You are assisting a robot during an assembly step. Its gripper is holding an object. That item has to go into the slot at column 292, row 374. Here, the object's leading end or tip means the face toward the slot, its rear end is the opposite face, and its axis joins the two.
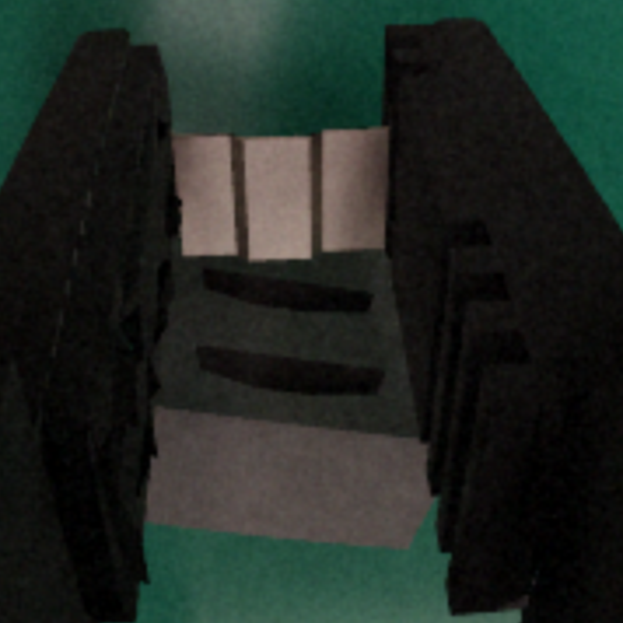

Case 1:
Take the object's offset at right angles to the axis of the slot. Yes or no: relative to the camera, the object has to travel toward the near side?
No
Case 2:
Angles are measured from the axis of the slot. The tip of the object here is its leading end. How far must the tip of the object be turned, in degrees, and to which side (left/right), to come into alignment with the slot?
14 degrees, left
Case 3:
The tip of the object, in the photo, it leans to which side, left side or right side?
right
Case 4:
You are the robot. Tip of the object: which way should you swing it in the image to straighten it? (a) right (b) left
b
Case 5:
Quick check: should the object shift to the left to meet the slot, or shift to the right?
It should shift to the right.
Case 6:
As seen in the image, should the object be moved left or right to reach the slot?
Right
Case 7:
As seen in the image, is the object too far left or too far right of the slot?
Too far left
